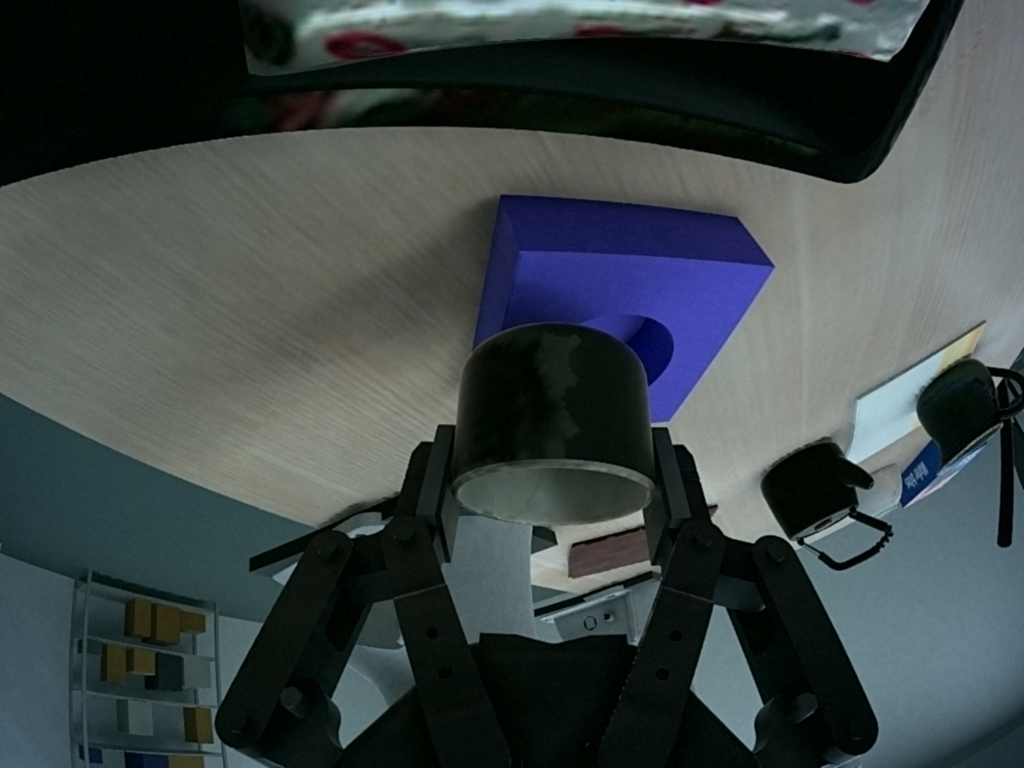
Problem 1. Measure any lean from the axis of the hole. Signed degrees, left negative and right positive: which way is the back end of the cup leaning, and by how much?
-14.4°
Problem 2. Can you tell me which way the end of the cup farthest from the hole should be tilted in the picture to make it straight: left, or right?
Right
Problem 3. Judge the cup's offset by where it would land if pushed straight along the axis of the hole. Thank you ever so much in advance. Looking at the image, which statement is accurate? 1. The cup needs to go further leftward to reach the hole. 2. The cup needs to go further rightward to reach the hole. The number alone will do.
2
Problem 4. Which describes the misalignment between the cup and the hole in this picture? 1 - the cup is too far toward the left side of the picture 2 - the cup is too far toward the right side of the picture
1
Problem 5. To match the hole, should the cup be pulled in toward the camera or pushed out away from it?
Pushed out
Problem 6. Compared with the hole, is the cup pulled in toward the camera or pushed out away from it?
Pulled in
